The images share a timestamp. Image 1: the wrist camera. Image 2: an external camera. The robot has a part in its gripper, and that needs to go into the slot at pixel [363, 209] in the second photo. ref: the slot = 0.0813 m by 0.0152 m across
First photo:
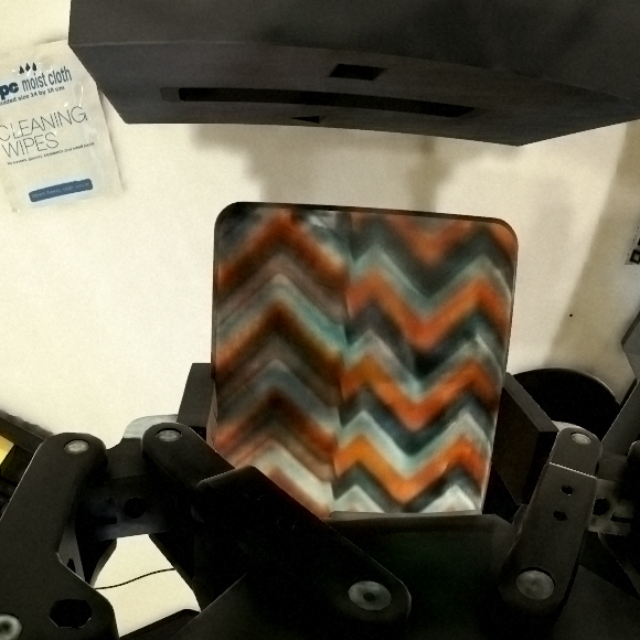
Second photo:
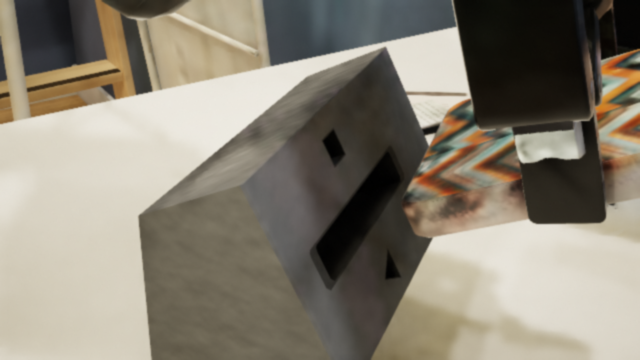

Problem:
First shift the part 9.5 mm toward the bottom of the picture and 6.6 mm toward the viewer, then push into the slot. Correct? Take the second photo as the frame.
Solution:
No. Twist the part 5 degrees clockwise, as seen from its back end. Then make that move, and push it straight in.
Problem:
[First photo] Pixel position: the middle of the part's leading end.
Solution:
[371, 208]
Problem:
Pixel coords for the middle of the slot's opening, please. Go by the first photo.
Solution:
[330, 99]
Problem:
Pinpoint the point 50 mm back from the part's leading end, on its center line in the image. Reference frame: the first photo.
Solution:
[359, 394]
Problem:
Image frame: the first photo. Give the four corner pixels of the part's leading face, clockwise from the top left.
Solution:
[225, 200], [513, 219], [491, 219], [228, 202]
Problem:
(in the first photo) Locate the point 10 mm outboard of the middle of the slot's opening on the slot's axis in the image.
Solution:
[330, 135]
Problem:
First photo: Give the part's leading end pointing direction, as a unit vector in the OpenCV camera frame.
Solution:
[0.03, -0.98, -0.19]
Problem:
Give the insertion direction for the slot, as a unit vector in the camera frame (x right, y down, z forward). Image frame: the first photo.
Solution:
[0.01, -0.98, -0.18]
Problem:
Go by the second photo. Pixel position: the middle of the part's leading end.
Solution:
[432, 166]
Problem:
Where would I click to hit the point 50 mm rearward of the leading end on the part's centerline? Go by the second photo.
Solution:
[563, 133]
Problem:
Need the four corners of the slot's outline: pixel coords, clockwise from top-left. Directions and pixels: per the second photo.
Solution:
[388, 150], [401, 180], [333, 283], [314, 247]
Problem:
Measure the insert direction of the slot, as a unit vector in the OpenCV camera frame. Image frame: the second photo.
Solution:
[-0.82, 0.23, 0.52]
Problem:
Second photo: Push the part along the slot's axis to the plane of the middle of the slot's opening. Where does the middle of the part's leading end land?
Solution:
[365, 184]
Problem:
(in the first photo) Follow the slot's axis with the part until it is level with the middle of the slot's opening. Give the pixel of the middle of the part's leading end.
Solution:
[371, 96]
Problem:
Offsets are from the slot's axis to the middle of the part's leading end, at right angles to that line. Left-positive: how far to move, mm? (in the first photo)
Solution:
10.9 mm
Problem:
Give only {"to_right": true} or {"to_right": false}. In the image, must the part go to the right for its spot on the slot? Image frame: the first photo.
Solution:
{"to_right": false}
